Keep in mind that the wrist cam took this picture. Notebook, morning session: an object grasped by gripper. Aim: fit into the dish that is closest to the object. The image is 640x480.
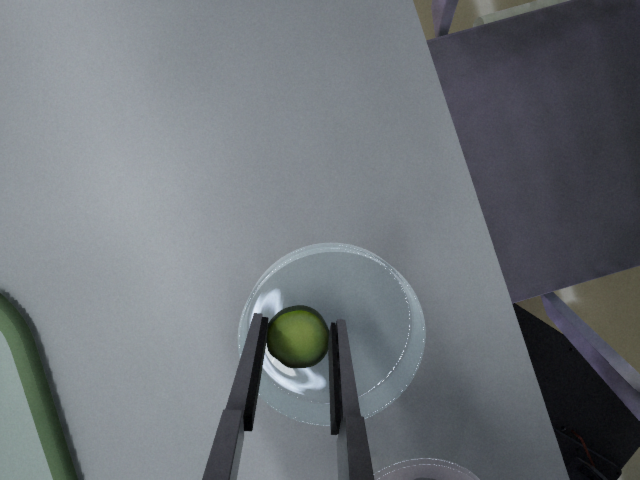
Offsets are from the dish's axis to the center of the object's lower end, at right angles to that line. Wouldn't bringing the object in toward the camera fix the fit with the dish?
No
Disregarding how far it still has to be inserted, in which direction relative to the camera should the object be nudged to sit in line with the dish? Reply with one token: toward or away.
away
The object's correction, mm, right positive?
18 mm
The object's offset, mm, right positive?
-18 mm
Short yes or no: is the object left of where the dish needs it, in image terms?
Yes
